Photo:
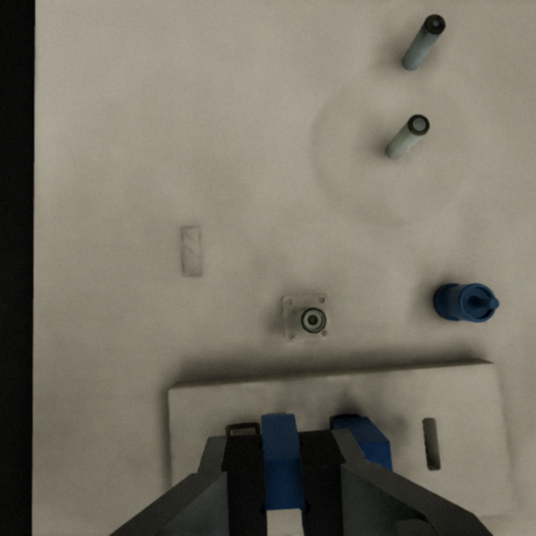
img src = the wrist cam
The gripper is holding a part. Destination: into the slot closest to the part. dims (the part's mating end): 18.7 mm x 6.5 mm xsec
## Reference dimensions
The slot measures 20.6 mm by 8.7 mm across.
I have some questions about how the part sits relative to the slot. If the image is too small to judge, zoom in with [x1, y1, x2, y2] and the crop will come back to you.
[160, 316, 380, 536]
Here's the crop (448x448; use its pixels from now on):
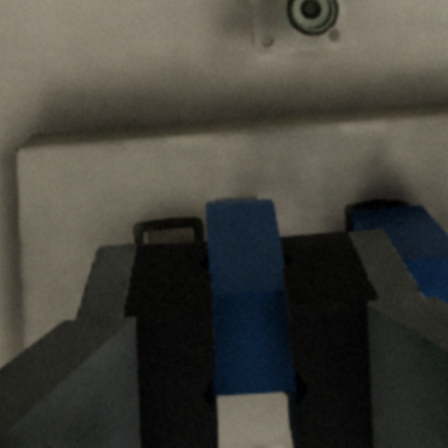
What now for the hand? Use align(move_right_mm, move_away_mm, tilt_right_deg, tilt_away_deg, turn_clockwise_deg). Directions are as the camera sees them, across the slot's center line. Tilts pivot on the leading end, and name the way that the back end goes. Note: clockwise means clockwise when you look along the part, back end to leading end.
align(-10.8, 8.7, 1, 9, -2)
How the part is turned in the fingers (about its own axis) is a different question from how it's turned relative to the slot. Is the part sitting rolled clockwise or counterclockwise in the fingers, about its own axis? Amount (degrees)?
0°
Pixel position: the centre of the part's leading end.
[239, 264]
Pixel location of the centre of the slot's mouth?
[171, 293]
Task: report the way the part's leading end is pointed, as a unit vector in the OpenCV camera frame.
[-0.02, 0.25, 0.97]
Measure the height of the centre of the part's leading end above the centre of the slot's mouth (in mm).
9.8 mm
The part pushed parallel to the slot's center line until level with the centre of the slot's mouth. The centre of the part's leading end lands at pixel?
[235, 235]
